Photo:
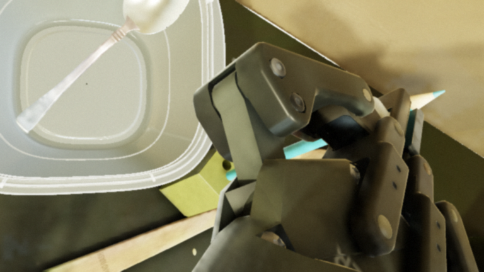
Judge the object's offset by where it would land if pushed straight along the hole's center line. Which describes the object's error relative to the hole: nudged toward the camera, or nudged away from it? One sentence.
It's nudged toward the camera.

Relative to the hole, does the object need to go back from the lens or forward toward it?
Back from the lens, 4.6 mm.

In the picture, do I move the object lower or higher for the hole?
Move it higher in the picture.
